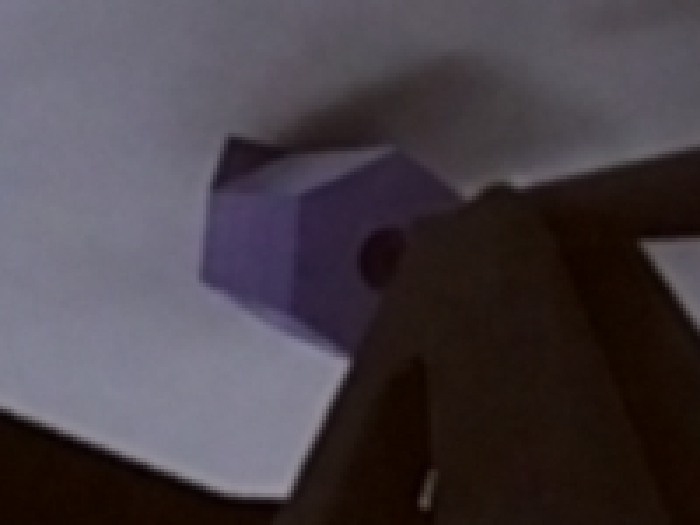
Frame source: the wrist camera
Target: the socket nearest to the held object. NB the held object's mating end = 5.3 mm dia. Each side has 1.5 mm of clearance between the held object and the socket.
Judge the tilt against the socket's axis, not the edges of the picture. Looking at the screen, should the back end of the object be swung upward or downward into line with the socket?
downward
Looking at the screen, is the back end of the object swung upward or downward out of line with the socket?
upward
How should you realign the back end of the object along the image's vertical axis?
Tilt it down
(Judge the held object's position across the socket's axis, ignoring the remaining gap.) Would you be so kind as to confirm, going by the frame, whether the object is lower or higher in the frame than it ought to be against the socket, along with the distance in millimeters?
Higher, 3.6 mm
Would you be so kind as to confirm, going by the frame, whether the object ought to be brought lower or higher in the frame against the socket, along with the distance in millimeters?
Lower, 3.6 mm
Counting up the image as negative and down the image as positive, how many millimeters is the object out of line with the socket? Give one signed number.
-3.6 mm
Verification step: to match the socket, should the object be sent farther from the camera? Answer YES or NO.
YES
